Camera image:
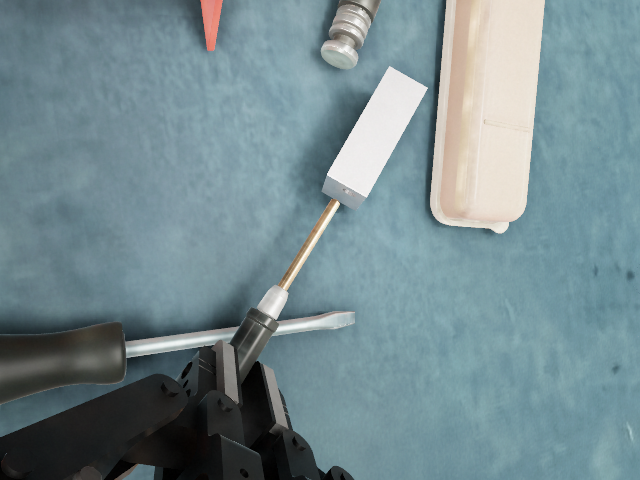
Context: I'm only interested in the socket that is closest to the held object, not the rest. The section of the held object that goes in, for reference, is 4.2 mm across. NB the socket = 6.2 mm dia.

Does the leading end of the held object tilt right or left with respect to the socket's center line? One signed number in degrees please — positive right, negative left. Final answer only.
2
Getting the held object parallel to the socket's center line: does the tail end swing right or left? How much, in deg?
right, 2°
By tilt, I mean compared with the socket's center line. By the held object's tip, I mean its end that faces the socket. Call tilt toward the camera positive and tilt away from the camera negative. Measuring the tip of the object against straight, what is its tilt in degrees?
-5°
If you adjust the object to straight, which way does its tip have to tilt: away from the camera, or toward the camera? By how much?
Toward the camera, 5 degrees
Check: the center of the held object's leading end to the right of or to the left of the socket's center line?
left
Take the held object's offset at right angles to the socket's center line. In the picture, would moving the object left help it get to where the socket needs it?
No
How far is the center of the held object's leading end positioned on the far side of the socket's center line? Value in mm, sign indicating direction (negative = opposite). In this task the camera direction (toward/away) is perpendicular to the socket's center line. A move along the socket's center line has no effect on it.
4.9
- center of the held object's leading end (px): (336, 199)
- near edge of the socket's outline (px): (350, 191)
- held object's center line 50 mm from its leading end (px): (274, 301)
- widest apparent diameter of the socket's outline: 15 px
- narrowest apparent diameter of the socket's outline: 4 px
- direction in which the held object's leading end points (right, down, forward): [0.51, -0.83, 0.24]
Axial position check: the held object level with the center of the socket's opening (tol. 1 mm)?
no
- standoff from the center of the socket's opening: 4.1 mm
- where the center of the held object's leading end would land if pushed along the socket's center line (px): (341, 191)
